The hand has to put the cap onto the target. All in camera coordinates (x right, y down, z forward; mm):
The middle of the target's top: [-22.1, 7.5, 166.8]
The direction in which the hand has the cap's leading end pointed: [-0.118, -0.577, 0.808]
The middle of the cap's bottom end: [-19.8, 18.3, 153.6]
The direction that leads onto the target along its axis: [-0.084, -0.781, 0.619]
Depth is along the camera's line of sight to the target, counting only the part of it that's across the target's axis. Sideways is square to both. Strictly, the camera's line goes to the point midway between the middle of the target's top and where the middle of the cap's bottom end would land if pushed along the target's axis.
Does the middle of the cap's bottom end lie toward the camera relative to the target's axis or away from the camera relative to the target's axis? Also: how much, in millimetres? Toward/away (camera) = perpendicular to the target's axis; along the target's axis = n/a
Toward, 4 mm
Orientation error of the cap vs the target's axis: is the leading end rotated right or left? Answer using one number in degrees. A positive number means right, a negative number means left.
-1
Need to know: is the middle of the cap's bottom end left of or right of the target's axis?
Right
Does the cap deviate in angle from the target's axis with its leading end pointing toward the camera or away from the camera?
Away
